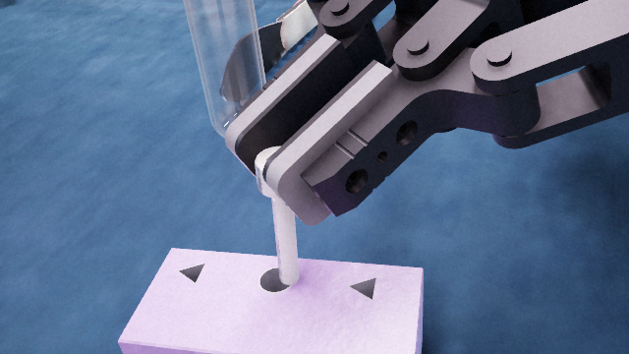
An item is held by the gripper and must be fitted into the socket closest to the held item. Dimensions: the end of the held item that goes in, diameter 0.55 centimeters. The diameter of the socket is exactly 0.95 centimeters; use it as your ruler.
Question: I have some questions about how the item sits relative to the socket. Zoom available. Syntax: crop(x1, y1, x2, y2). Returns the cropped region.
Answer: crop(220, 170, 350, 300)
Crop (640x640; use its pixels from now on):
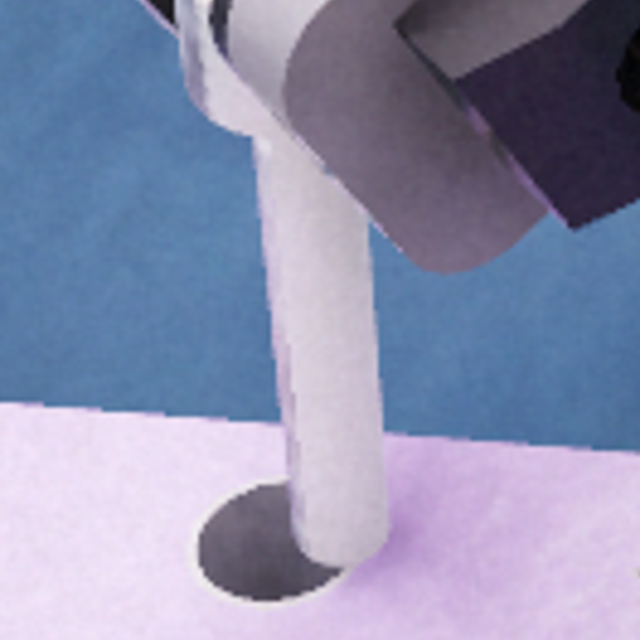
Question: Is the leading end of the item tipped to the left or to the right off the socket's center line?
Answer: left
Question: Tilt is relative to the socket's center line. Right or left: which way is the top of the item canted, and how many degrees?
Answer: Right, 3 degrees
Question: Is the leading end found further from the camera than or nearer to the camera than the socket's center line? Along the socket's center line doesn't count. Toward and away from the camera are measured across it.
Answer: nearer
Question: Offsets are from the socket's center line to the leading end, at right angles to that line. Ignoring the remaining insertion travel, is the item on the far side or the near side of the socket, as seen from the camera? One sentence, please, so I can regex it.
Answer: It is on the near side.
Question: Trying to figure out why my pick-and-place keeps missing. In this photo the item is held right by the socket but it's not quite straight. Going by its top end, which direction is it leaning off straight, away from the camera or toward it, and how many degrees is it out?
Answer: Toward the camera, 2°
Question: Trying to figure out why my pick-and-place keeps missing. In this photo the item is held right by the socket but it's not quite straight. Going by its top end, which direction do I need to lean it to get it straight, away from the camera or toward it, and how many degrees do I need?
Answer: Away from the camera, 2°
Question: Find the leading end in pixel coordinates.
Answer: [342, 533]
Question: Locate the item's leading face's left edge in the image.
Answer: [293, 541]
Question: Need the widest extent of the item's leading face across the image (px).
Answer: 96
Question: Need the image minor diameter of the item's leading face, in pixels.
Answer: 71
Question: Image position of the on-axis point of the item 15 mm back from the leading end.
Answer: [325, 344]
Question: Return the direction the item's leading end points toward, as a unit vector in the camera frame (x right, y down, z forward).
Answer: [0.04, 0.79, 0.61]
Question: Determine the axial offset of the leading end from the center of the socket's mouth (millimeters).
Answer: 0.9
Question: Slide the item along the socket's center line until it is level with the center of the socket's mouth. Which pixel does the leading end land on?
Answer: [343, 544]
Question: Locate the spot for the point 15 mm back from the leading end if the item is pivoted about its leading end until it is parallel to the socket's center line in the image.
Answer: [309, 340]
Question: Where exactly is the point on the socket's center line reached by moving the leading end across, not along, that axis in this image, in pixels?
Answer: [275, 529]
